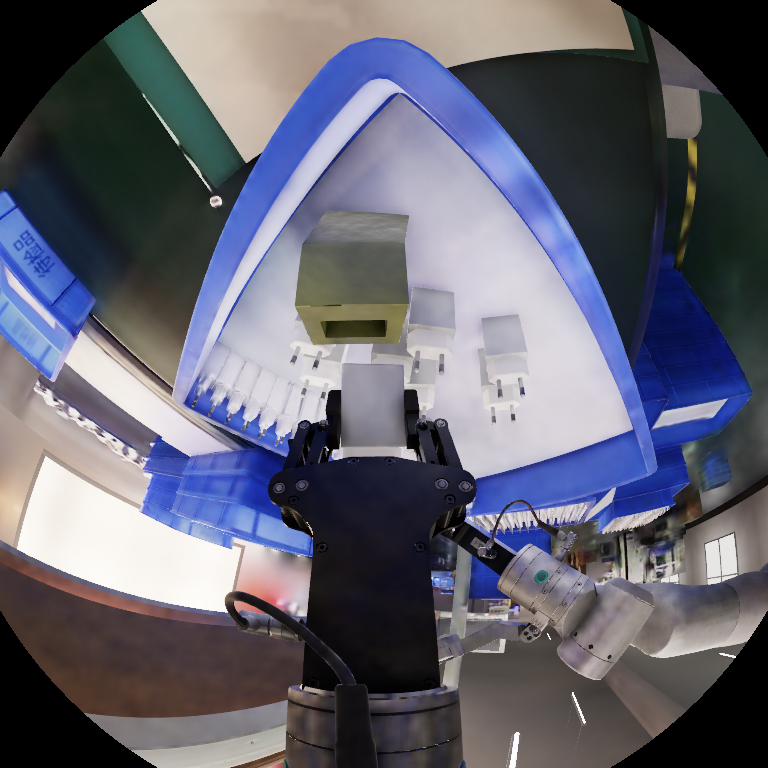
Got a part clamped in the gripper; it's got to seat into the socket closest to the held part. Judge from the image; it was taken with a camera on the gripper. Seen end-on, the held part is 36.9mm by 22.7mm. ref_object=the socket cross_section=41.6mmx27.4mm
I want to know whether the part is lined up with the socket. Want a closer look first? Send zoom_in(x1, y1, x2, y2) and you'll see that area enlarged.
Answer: zoom_in(230, 290, 450, 510)
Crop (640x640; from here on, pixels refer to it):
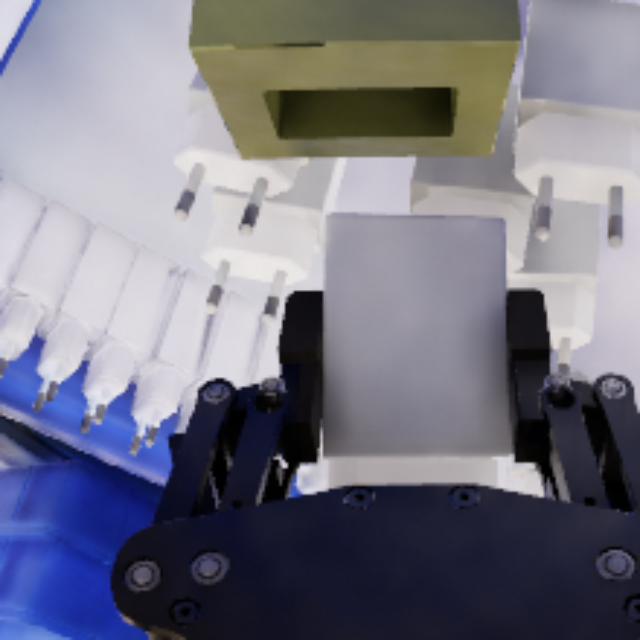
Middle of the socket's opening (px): x=362, y=114
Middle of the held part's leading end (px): x=411, y=228
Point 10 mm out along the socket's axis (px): x=362, y=156
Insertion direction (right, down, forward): [-0.02, -0.97, 0.23]
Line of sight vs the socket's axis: 66°
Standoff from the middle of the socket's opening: 27 mm
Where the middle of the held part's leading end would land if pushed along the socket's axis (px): x=409, y=113
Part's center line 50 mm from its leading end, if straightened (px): x=415, y=465

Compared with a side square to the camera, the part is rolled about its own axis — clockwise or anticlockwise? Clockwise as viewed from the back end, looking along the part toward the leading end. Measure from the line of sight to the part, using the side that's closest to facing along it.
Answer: Clockwise

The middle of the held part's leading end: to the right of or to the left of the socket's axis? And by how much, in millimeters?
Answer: Right, 11 mm

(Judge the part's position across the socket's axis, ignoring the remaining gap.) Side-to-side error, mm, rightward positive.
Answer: 11 mm

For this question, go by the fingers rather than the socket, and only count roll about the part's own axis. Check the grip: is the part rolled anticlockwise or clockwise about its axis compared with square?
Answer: Clockwise

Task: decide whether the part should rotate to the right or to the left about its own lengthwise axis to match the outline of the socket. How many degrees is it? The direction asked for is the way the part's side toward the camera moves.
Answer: Left, 5°
